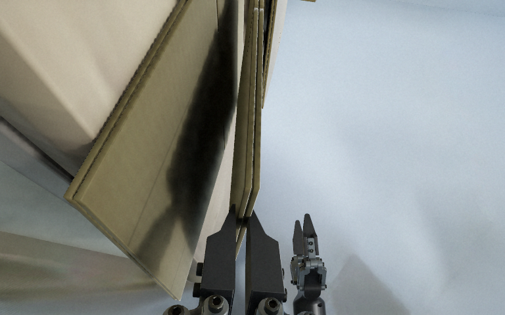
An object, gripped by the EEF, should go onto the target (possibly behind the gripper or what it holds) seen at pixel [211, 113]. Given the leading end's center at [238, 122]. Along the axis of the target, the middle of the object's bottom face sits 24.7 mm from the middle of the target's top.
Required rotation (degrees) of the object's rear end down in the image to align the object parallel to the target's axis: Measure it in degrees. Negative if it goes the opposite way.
4
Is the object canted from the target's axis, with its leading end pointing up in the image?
no
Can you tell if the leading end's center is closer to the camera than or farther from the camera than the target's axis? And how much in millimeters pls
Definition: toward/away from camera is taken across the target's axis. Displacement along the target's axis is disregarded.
Unclear from this view: somewhere between 8.0 mm closer and 9.0 mm farther. I'd look again from closer, or from another side.
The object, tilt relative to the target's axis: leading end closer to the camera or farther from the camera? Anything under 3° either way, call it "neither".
closer
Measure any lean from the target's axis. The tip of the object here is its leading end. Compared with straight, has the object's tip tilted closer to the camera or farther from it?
Closer to the camera.
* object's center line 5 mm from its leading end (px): [244, 123]
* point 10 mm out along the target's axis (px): [223, 116]
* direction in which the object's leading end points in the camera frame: [-0.99, -0.10, -0.09]
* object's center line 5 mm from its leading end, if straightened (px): [244, 123]
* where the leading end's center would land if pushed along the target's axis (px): [210, 117]
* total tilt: 10°
